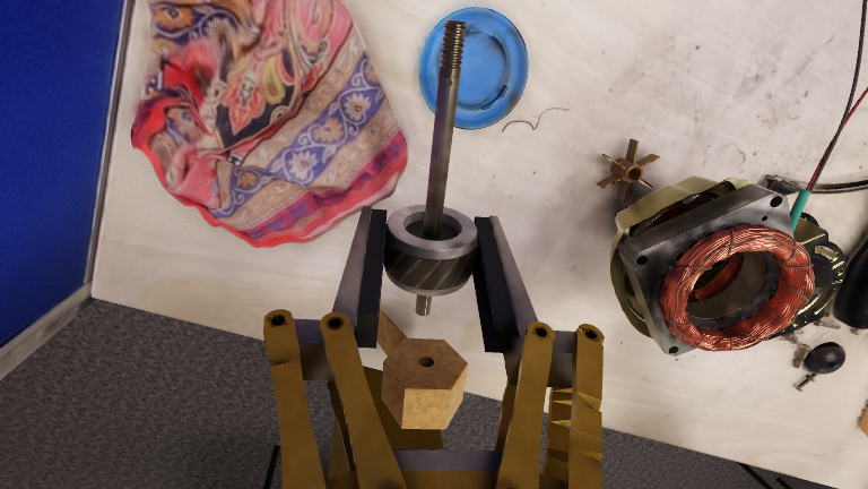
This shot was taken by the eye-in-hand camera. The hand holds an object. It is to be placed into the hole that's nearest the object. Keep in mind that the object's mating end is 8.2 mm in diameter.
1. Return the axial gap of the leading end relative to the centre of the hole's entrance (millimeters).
34.7

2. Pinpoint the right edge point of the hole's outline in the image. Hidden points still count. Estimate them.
(434, 362)

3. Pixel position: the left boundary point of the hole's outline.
(418, 361)

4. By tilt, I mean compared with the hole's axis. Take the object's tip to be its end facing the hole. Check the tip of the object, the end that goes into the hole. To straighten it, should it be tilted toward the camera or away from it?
Toward the camera

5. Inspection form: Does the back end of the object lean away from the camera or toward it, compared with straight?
The back end leans 7.4° toward the camera.

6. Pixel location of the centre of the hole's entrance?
(426, 361)

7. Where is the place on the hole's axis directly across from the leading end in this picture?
(431, 311)

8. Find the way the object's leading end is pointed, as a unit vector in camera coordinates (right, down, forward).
[-0.10, 0.84, 0.53]

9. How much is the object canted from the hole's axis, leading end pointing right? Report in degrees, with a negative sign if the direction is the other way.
-0.8

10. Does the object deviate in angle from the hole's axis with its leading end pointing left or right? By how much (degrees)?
0.8° left

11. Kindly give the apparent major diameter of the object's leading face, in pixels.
15

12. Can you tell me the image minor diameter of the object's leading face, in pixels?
10

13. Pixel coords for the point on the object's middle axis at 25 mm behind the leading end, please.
(426, 274)

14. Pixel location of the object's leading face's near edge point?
(422, 317)

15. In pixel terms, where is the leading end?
(422, 311)

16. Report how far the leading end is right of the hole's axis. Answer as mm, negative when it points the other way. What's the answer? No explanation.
-5.0

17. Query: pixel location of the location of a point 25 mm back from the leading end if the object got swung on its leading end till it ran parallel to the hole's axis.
(426, 271)
